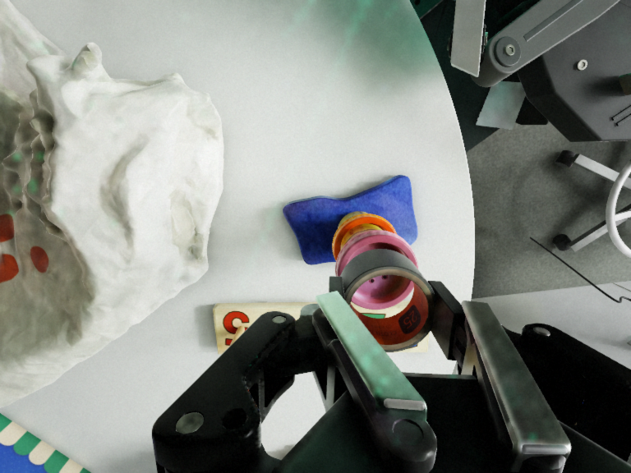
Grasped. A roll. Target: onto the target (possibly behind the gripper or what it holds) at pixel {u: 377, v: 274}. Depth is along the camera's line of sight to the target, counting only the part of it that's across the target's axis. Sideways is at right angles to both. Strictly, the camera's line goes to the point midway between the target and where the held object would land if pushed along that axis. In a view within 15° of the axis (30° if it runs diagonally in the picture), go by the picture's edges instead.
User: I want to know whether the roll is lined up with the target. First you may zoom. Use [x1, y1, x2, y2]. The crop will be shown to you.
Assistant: [280, 160, 460, 340]
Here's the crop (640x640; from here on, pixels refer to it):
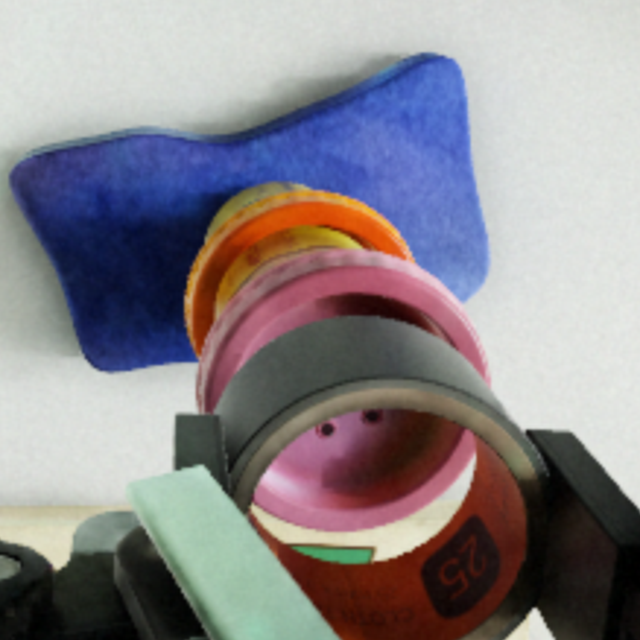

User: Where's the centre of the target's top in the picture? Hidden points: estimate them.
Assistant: x=347, y=405

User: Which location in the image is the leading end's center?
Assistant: x=354, y=455

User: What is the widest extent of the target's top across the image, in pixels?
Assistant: 291

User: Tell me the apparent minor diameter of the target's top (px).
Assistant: 263

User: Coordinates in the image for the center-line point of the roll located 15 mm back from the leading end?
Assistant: x=371, y=499

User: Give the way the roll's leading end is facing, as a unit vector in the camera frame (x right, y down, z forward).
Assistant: [0.03, -0.26, 0.96]

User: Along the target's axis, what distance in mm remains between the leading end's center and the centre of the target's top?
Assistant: 17.4 mm

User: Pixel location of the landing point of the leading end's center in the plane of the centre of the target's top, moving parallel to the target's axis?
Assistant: x=335, y=411

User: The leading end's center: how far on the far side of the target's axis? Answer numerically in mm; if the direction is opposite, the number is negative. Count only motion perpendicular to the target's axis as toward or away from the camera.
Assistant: 0.1

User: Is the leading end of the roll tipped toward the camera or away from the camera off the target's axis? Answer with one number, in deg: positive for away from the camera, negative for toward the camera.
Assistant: 1

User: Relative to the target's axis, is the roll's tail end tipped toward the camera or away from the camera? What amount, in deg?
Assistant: 1 degree toward

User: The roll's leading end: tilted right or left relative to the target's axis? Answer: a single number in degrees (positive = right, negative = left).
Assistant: 1
